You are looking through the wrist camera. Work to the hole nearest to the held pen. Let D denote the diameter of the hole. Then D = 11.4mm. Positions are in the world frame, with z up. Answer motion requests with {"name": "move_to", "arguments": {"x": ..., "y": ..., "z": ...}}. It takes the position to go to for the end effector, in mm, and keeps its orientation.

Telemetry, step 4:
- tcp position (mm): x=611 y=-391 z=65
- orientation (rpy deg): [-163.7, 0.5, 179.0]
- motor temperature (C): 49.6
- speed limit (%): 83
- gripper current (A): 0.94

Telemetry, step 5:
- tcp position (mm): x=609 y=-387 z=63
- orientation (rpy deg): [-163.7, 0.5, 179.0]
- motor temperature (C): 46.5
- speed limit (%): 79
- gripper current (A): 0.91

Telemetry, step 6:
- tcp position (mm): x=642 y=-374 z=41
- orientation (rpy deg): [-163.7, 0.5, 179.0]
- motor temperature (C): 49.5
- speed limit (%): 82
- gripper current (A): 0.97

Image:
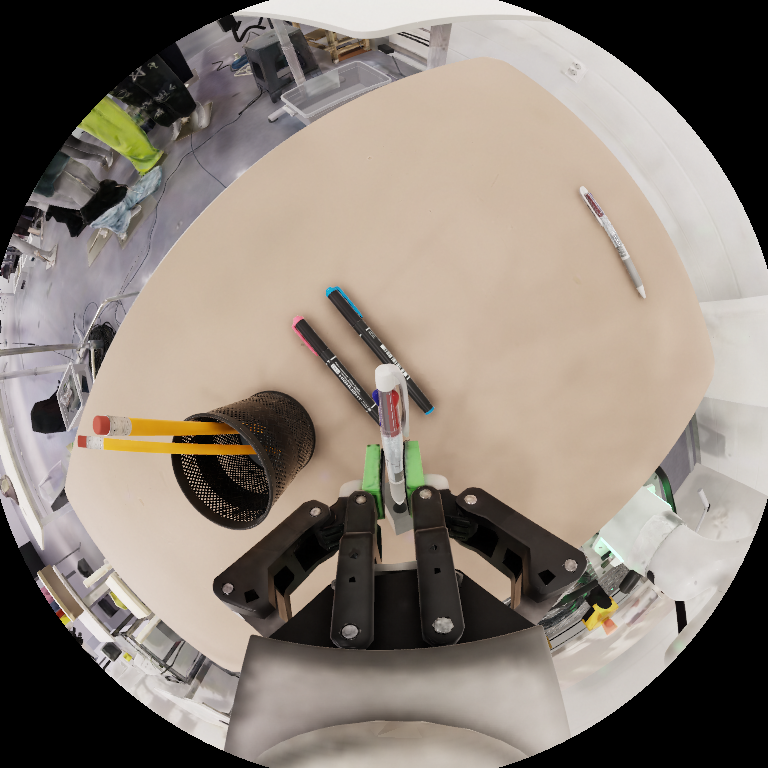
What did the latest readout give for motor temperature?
49.5 C
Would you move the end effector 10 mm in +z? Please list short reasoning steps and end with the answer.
Now at x=642 y=-374 z=41
Move by x=0 y=0 z=10
x: 642 + 0 = 642
y: -374 + 0 = -374
z: 41 + 10 = 51
Answer: {"name": "move_to", "arguments": {"x": 642, "y": -374, "z": 51}}
